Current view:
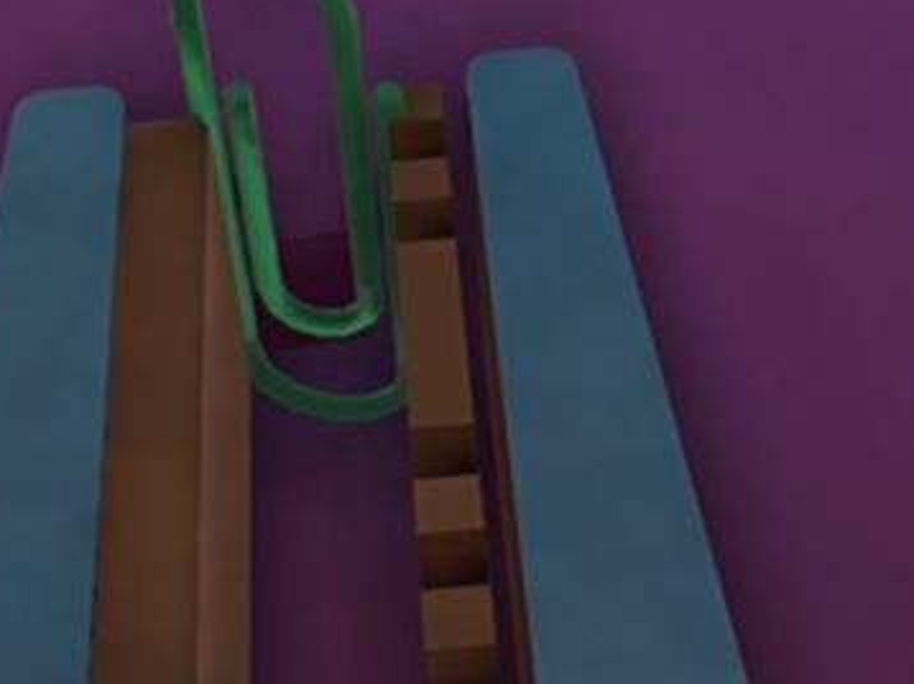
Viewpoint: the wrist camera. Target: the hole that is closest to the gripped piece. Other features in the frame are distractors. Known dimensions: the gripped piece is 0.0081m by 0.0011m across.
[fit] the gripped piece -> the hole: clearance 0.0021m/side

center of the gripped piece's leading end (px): (335, 414)
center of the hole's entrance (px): (243, 301)
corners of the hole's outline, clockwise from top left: (111, 270), (371, 225), (380, 334), (113, 378)
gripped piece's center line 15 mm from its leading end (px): (307, 201)
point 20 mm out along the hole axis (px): (92, 100)
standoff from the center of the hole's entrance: 0.1 cm
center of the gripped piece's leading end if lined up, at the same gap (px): (236, 291)
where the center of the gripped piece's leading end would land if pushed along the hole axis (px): (341, 423)
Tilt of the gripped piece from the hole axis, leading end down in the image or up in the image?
down
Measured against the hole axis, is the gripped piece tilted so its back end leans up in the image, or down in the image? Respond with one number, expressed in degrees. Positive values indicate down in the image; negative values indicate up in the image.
-13
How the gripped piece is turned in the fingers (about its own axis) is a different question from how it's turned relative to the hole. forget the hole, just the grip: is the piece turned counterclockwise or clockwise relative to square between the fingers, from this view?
clockwise
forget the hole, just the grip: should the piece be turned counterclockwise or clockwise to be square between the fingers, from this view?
counterclockwise
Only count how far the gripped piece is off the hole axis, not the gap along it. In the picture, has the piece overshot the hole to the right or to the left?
It has overshot to the right.
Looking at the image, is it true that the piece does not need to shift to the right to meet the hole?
Yes
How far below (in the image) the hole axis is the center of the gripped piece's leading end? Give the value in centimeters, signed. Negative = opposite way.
0.6
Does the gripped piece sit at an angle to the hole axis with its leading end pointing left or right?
left
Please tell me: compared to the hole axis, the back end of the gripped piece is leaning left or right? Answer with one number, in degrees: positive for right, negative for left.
9
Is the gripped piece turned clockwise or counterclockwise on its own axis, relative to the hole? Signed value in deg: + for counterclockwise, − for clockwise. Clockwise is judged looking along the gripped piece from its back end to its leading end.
-14
